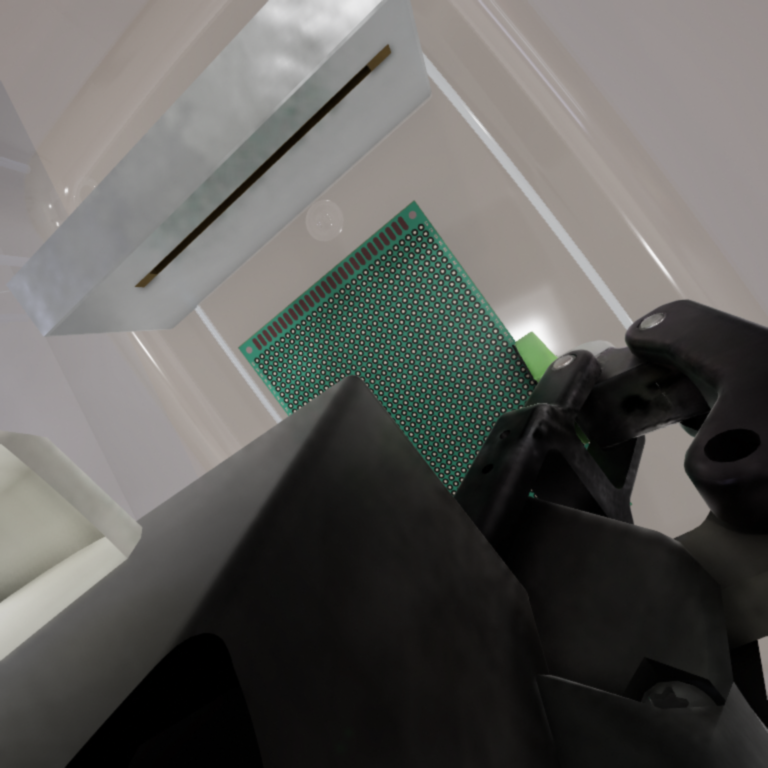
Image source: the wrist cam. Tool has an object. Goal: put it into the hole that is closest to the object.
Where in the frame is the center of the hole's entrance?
(252, 179)

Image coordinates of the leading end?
(320, 279)

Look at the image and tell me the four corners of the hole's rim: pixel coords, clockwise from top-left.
(149, 273), (368, 63), (371, 71), (157, 274)

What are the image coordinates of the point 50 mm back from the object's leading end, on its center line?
(406, 397)

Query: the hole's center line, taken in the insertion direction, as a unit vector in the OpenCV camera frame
[-0.58, -0.81, 0.00]

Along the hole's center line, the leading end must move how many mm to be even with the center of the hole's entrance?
24.3 mm

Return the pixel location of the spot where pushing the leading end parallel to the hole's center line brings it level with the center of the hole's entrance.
(278, 220)

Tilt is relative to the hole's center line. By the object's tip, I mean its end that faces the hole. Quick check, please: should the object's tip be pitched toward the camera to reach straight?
No

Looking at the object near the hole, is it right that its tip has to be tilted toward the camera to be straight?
No

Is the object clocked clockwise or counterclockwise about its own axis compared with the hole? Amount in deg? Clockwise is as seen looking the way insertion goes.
Counterclockwise, 1°

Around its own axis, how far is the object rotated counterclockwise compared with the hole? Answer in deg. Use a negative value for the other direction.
+1

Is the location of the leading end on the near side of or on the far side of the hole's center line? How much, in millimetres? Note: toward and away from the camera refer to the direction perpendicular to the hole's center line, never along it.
Far side, 31.9 mm

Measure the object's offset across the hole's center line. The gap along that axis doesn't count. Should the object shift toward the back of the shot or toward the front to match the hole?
Toward the front
